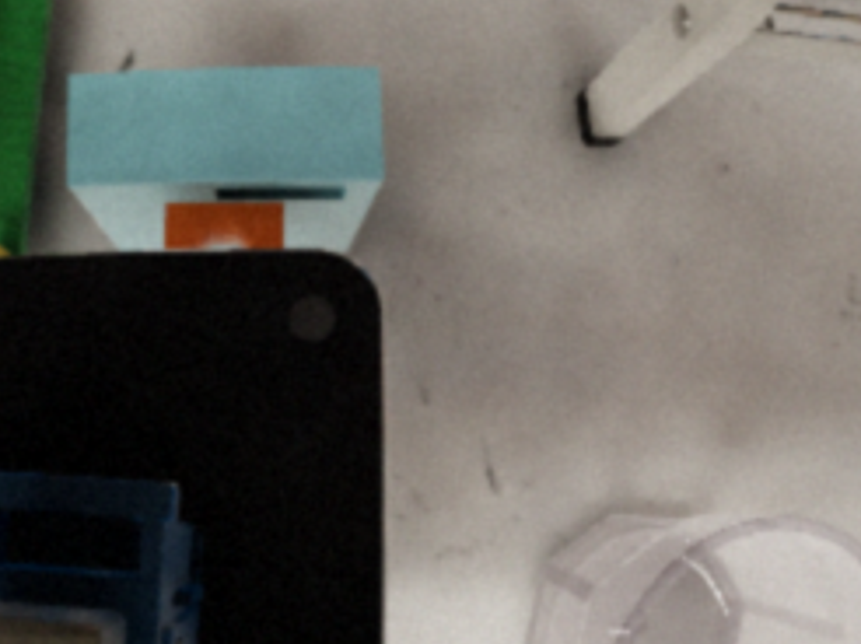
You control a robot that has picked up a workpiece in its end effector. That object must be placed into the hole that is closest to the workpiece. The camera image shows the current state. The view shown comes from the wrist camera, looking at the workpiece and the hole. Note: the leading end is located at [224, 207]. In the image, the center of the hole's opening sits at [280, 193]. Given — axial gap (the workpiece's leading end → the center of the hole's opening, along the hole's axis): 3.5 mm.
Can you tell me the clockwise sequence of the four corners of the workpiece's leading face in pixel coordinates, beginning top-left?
[165, 202], [283, 201], [282, 213], [168, 214]

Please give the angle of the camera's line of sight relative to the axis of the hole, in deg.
77°

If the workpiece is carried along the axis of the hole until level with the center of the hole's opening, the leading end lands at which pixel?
[224, 191]

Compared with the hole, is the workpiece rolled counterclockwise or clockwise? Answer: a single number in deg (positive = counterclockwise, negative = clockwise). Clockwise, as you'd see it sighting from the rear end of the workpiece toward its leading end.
-1

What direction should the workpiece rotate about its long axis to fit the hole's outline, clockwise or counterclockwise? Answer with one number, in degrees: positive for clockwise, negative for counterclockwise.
-1

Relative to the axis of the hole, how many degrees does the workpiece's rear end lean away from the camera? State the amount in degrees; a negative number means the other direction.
-6

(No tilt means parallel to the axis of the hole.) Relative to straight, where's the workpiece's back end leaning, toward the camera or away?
It's leaning toward the camera.

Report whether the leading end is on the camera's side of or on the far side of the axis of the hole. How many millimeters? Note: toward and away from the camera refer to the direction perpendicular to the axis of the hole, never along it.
Hard to tell from this view: probably between 11.0 mm to the camera's side and 3.0 mm to the far side. A closer look or another angle would help.

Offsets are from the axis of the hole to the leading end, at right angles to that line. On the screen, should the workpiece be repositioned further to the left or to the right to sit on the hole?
It should be repositioned further to the right.

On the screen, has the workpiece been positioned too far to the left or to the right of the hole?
It has been positioned too far to the left.

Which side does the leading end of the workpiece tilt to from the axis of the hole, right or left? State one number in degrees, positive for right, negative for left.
1

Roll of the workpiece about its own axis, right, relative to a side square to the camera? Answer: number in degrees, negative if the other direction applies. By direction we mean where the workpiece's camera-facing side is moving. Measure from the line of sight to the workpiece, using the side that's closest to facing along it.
-2
